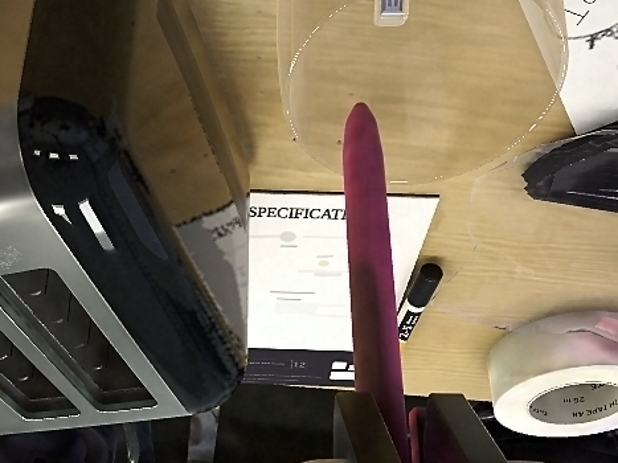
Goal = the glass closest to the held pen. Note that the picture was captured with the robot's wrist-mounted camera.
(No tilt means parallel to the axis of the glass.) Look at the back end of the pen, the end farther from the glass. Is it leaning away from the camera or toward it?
Away

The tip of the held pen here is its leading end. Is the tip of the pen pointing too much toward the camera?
Yes

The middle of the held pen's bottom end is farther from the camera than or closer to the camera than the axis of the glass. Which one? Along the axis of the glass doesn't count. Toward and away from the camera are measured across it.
Closer

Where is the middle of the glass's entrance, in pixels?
(419, 93)

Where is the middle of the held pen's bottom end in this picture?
(360, 104)

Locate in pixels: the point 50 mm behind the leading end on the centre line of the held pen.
(371, 264)

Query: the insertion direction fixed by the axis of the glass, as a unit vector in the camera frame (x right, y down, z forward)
[0.06, -0.88, 0.47]

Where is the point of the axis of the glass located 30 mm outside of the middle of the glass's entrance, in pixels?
(428, 173)

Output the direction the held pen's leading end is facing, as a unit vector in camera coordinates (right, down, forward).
[0.04, -0.89, 0.45]

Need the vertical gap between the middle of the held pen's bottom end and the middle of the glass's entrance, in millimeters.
21.6 mm

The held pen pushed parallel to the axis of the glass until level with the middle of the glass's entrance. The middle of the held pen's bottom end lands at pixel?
(356, 46)

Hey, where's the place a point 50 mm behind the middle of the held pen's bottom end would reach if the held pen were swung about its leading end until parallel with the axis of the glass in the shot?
(369, 261)

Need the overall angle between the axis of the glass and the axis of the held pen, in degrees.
1.6°
